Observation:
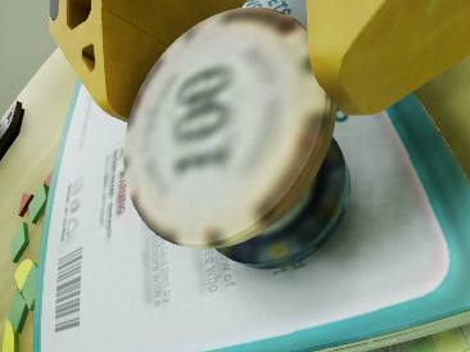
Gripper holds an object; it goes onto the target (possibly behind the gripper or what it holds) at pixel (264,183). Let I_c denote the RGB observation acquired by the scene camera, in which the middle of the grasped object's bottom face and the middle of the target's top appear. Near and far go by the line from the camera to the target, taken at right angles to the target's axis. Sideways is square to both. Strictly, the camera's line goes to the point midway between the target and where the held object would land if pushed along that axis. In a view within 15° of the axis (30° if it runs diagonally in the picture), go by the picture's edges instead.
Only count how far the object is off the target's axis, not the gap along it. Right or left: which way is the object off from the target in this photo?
It's off to the right.
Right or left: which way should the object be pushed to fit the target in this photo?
It should be pushed to the left.
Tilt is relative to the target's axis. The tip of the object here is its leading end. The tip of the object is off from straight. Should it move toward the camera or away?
toward
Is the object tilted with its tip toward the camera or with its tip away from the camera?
It's tilted 8° with its tip away from the camera.
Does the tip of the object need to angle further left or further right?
Further left
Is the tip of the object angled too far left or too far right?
Too far right
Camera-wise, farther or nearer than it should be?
Nearer
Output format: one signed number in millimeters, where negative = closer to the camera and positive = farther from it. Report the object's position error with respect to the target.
-9
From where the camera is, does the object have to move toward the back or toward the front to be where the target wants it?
back
